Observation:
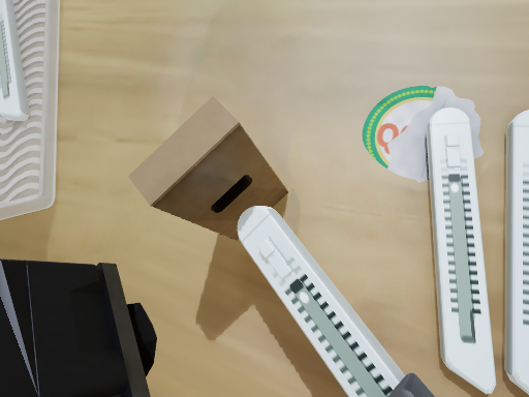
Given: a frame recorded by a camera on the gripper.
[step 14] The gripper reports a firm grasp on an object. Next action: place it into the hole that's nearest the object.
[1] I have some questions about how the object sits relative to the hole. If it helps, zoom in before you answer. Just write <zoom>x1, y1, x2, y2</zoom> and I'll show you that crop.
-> <zoom>170, 130, 380, 340</zoom>
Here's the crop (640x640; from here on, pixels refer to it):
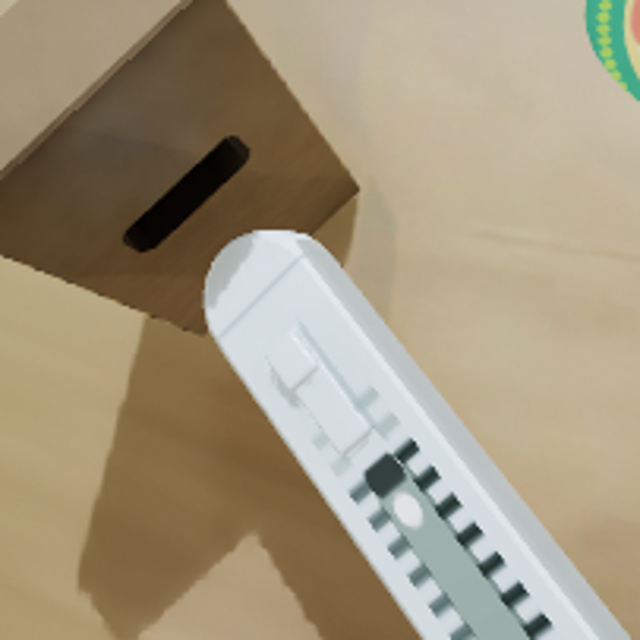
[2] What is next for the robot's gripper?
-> Swing the object's rear end 5° to the right, pivoting on its leading end. Roll it 18° clockwise, as seen from its rear end. Shift the object 4.9 mm nearer to the camera. Then slide it straight in.
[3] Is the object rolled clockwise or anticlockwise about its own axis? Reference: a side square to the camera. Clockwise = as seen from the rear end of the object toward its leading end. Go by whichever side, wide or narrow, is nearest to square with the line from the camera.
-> Anticlockwise
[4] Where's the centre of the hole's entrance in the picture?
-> x=188, y=195
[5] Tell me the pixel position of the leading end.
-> x=236, y=247
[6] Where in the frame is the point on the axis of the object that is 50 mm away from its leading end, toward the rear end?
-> x=419, y=498
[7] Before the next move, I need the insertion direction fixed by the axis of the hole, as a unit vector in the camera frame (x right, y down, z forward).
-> [-0.63, -0.69, 0.35]
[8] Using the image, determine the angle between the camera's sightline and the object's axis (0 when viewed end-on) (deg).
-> 68°
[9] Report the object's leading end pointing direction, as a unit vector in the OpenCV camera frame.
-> [-0.57, -0.73, 0.37]
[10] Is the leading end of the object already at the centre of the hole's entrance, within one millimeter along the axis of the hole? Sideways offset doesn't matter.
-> No
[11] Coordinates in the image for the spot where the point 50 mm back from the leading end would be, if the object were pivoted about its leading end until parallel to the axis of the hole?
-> x=441, y=481
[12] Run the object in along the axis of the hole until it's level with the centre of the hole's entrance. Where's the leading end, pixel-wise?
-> x=197, y=203
